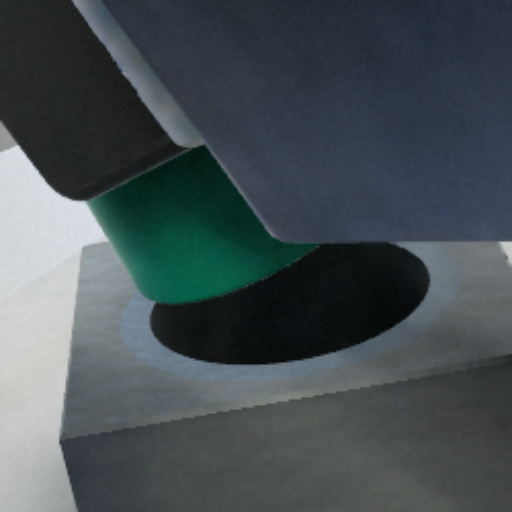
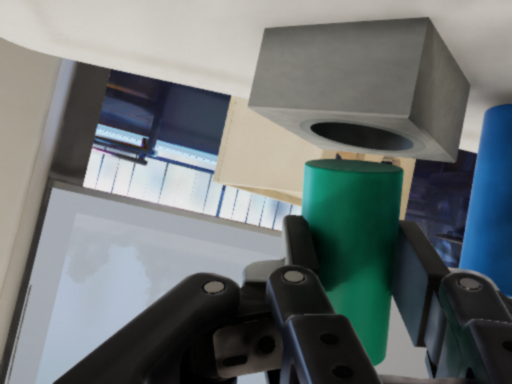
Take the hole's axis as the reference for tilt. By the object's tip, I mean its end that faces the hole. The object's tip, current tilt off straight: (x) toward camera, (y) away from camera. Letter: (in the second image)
x
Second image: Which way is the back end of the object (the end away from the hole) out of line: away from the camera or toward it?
Away from the camera
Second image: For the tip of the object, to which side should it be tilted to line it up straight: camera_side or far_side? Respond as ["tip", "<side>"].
["tip", "far_side"]
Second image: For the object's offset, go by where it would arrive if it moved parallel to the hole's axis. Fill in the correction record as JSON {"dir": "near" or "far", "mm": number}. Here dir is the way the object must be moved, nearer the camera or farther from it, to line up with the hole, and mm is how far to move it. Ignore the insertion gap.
{"dir": "near", "mm": 2.2}
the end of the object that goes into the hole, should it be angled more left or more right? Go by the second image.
right
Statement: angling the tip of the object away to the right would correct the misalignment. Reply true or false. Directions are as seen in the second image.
true
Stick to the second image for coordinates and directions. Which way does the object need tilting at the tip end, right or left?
Right
